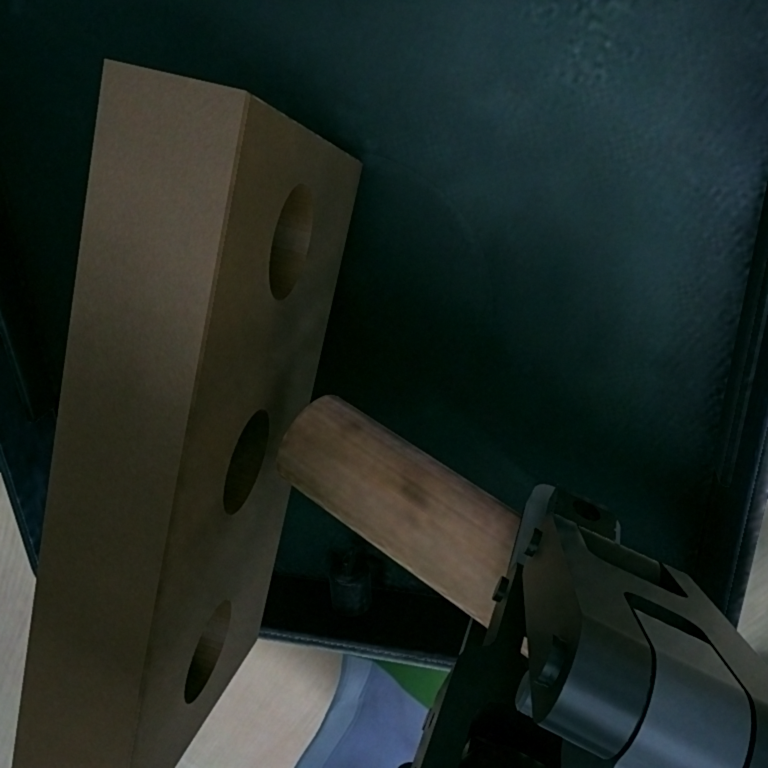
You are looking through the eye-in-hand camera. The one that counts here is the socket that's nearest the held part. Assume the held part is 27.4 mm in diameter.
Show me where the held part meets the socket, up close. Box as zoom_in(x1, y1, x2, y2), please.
zoom_in(170, 310, 610, 750)
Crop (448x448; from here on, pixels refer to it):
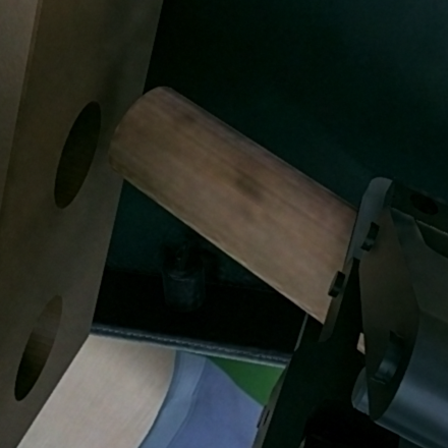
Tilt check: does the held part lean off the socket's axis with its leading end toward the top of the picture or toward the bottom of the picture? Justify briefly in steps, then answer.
Leading end at (140, 127)
50 mm back along its center line: (290, 230)
If it were straight, that would be at (315, 178)
The difference has a component of 56.6 px toward the bottom of the picture
At about 3.9 px/mm, that's 56.6 / 3.9 = 14.5 mm
Its tail end leans asin(14.5 / 50) = 17° that way, so its leading end points toward the top of the picture
Answer: Up
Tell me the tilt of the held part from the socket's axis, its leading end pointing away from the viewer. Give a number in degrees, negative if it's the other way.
13
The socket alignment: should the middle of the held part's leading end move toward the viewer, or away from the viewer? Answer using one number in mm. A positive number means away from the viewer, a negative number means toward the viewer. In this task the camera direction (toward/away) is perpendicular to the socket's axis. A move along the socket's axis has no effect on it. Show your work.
Leading end at (140, 127), socket at (79, 154)
Gap along the axis ≈ 11.6 mm
Pushed straight in, it lands at (101, 115)
Its miss has a component of 9.1 px away from the viewer
Scale that way ≈ 1.01 px/mm
Offset = 9.1 / 1.01 = 9.0 mm
Answer: -9.0
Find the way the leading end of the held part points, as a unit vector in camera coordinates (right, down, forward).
[-0.79, -0.49, 0.36]
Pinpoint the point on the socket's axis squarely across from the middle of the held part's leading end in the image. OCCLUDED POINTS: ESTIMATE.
(120, 166)
